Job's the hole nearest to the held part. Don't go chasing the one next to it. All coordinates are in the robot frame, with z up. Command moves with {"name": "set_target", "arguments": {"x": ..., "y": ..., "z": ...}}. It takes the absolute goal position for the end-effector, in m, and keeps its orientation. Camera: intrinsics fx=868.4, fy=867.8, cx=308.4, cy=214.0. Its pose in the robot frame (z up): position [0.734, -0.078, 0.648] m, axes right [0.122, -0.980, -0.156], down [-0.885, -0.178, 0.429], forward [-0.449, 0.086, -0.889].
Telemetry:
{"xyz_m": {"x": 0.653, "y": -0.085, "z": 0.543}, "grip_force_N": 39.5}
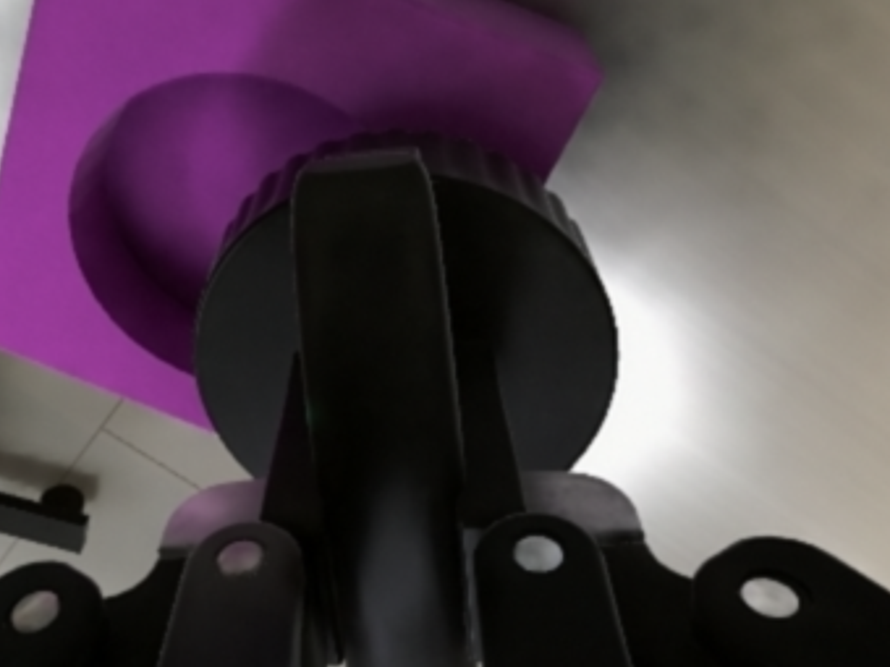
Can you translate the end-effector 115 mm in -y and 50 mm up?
{"name": "set_target", "arguments": {"x": 0.653, "y": -0.200, "z": 0.593}}
